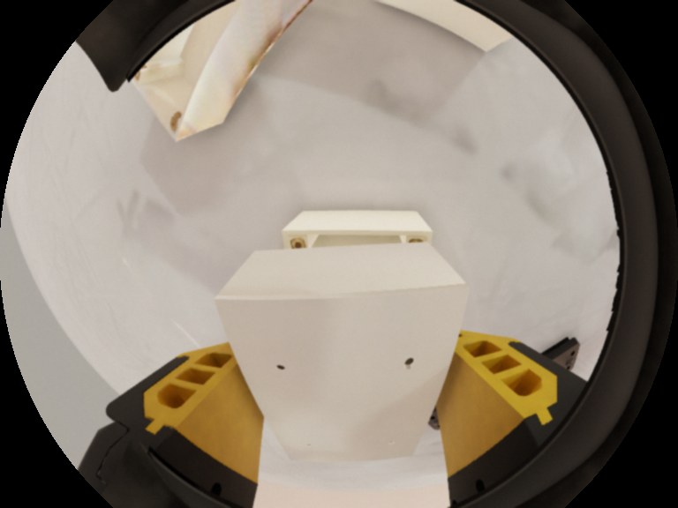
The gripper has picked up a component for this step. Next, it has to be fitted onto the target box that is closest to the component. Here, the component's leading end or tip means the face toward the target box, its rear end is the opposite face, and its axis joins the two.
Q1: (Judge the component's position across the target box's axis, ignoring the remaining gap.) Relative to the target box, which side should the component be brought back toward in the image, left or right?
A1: Right
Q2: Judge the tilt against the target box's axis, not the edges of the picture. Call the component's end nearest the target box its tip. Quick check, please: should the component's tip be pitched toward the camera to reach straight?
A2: Yes
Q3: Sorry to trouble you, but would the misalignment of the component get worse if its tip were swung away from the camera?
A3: Yes
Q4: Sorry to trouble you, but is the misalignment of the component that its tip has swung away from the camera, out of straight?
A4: Yes
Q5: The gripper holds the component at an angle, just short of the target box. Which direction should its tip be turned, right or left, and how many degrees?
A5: Right, 6 degrees
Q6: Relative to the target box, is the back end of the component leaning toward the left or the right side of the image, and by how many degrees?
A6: Toward the right side, 6 degrees
